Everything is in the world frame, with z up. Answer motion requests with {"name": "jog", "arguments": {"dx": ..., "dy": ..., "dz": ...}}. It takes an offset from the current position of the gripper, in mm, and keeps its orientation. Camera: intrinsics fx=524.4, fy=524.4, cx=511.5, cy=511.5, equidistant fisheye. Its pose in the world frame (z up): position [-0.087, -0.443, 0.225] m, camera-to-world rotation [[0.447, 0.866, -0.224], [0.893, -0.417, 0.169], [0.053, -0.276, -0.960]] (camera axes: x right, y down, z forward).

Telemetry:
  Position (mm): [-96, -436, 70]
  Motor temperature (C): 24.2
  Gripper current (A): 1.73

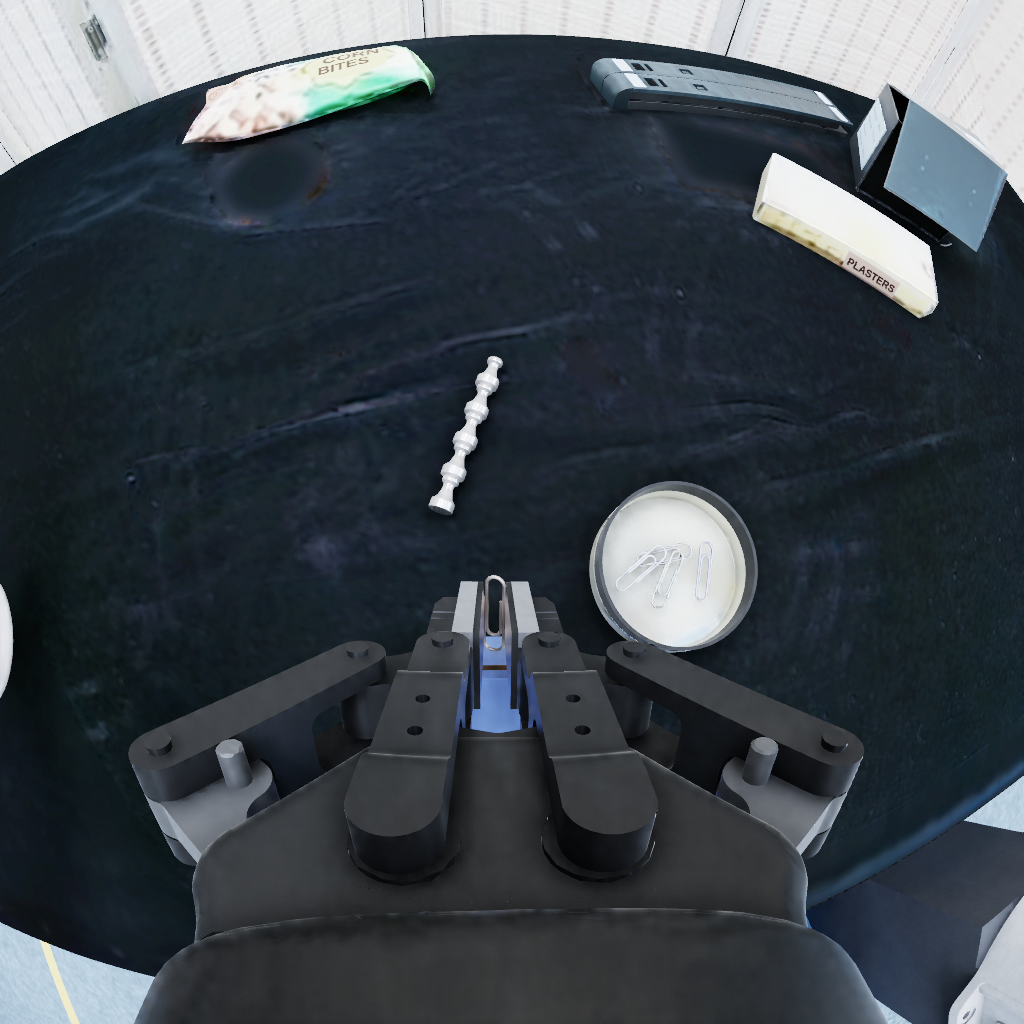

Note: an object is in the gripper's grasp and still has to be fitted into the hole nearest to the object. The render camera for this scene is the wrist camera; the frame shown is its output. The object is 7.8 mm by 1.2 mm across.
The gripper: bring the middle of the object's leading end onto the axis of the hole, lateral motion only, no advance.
{"name": "jog", "arguments": {"dx": -1, "dy": 1, "dz": -3}}
